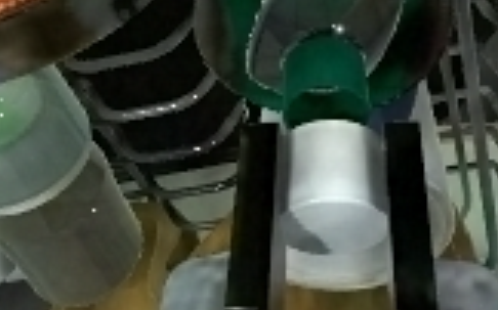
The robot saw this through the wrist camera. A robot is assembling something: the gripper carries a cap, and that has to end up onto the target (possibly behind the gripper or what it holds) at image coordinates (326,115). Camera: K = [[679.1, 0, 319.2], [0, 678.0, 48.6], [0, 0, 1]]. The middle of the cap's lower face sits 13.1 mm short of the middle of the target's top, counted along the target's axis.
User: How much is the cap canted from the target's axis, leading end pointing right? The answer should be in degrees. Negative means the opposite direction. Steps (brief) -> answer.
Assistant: Leading end at [330, 151]
10 mm back along its center line: [331, 193]
If it were straight, that would be at [332, 190]
The difference has a component of 0.9 px left
At about 4.97 px/mm, that's 0.9 / 4.97 = 0.2 mm
Its tail end leans asin(0.2 / 10) = 1° that way, so its leading end points right
So: 1
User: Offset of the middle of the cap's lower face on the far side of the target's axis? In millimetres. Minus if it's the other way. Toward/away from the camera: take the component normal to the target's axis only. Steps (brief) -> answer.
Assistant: Leading end at [330, 151], target at [326, 115]
Gap along the axis ≈ 13.1 mm
Pushed straight on, it lands at [328, 106]
Its miss has a component of 8.2 px towards the camera
Scale that way ≈ 3.01 px/mm
Offset = 8.2 / 3.01 = 2.7 mm
So: -2.7
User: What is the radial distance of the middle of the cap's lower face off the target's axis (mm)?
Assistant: 2.8 mm
